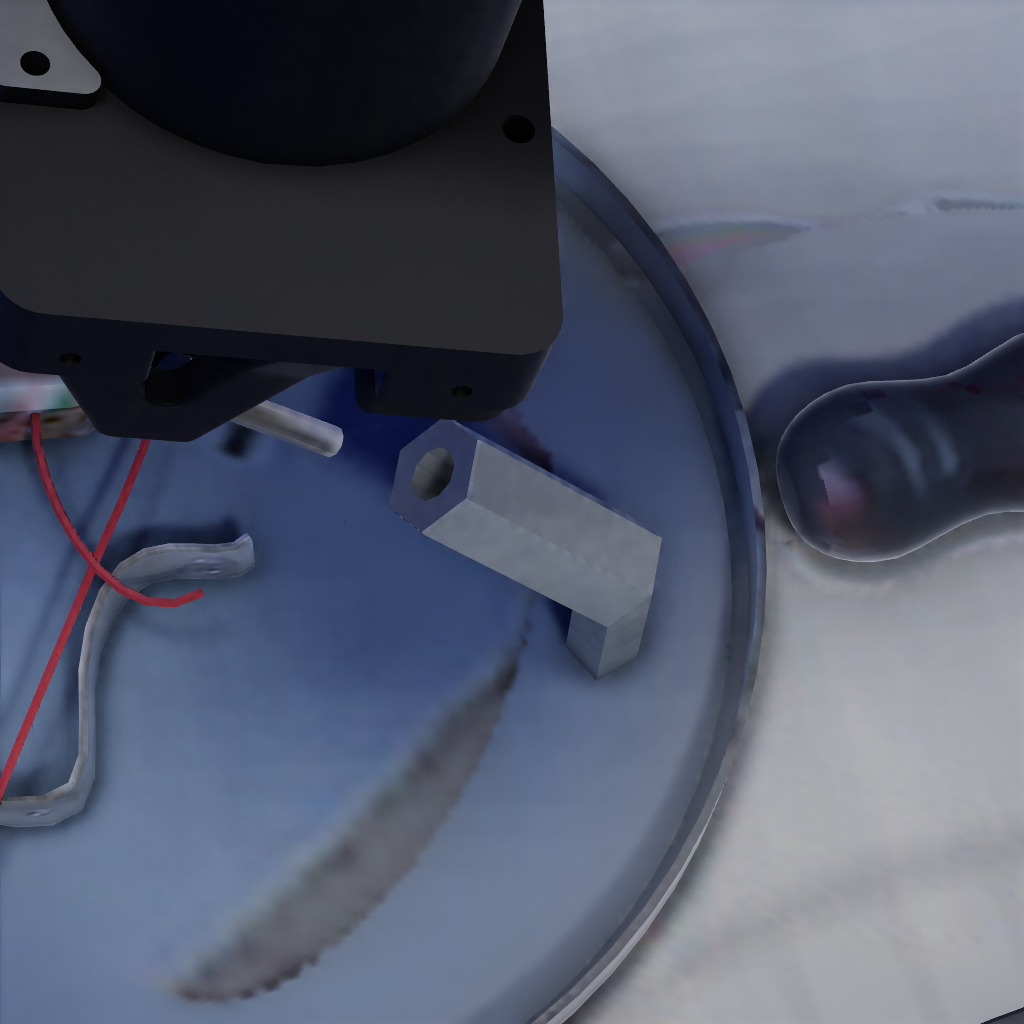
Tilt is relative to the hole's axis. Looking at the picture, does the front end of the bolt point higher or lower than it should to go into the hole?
higher

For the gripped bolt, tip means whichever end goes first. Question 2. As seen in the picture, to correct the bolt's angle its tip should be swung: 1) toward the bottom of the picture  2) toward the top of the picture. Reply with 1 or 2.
1

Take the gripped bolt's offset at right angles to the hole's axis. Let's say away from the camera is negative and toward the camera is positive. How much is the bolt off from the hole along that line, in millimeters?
-8.7 mm
